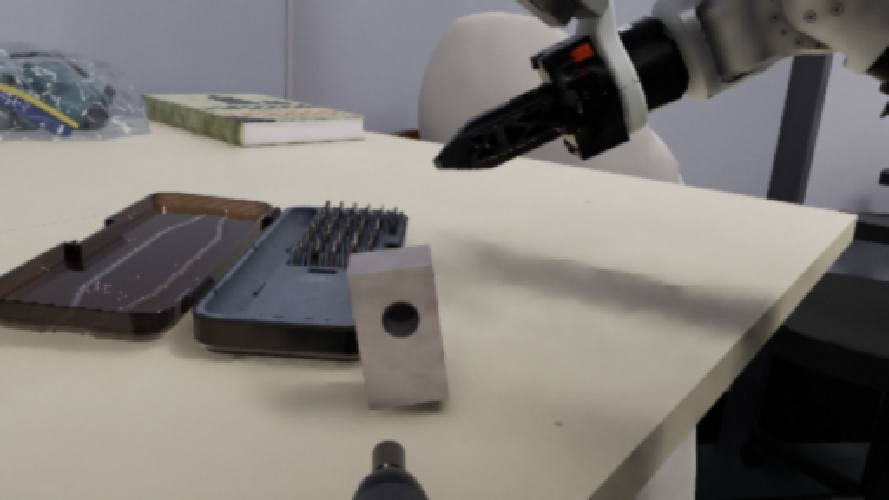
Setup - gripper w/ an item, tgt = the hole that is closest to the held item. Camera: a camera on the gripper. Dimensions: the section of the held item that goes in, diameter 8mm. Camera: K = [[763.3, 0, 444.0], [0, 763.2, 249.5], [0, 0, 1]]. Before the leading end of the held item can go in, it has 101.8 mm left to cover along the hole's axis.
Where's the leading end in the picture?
(388, 454)
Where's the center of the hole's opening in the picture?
(400, 319)
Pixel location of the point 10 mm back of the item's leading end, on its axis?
(389, 479)
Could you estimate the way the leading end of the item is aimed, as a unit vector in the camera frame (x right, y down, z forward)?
[-0.08, -0.25, 0.97]
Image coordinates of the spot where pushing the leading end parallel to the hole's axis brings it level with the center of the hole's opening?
(390, 297)
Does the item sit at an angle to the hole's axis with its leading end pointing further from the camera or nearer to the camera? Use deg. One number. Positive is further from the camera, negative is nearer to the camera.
2.1
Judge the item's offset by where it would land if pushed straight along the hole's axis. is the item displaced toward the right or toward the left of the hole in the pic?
toward the left
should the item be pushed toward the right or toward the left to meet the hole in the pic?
toward the right
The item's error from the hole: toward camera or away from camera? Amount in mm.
Toward camera, 8.3 mm.
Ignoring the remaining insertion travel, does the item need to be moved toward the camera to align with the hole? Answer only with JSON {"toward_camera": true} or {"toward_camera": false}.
{"toward_camera": false}
